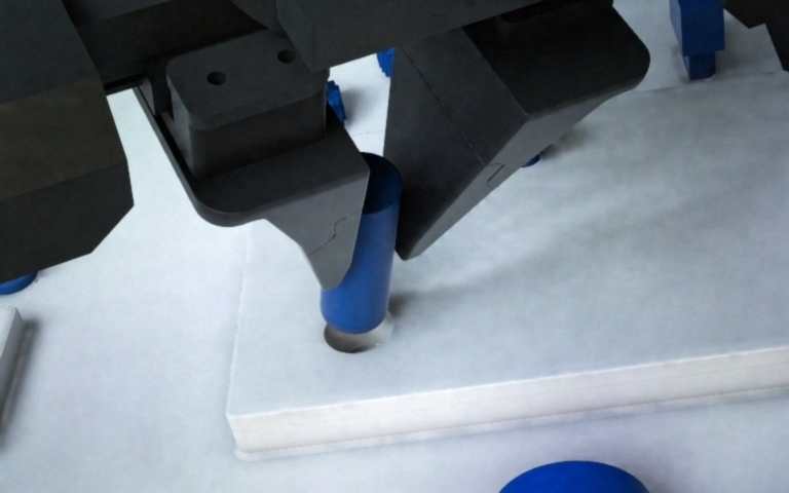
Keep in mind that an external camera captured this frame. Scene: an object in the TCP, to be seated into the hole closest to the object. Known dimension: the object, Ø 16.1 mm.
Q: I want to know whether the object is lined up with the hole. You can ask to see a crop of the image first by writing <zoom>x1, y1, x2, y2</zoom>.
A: <zoom>220, 140, 470, 390</zoom>
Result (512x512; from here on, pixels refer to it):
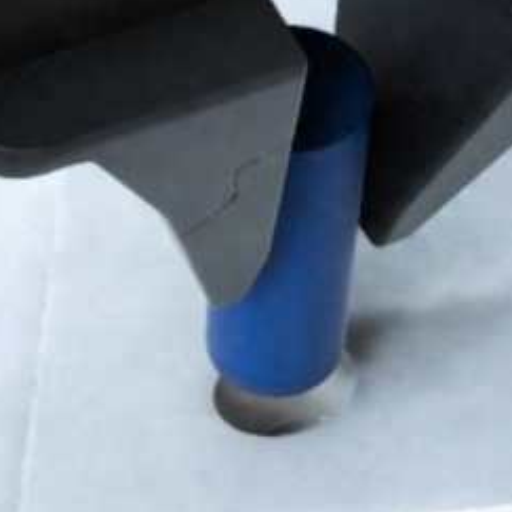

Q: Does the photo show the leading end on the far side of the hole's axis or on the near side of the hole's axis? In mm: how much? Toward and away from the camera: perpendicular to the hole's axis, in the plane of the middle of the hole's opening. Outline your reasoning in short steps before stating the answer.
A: Leading end at (274, 339), hole at (284, 384)
Gap along the axis ≈ 7.2 mm
Pushed straight in, it lands at (286, 384)
Its miss has a component of 0.9 px to the near side
Scale that way ≈ 5.7 px/mm
Offset = 0.9 / 5.7 = 0.2 mm
=> 0.2 mm to the near side

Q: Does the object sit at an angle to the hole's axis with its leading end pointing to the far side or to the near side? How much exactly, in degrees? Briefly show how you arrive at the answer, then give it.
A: If it were straight, the object would be seen about 49° from end-on
It's seen about 31° from end-on
Its top leans 49 - 31 = 18° to the near side, so its leading end points to the far side
=> 18 degrees to the far side

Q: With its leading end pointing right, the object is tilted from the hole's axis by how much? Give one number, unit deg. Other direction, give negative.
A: -10
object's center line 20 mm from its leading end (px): (281, 244)
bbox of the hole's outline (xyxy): [214, 334, 355, 435]
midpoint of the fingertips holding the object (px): (282, 253)
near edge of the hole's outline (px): (297, 431)
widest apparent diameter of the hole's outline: 144 px
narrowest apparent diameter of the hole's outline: 95 px
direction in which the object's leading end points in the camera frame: [-0.06, 0.56, 0.83]
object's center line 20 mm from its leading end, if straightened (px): (238, 208)
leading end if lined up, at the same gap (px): (272, 339)
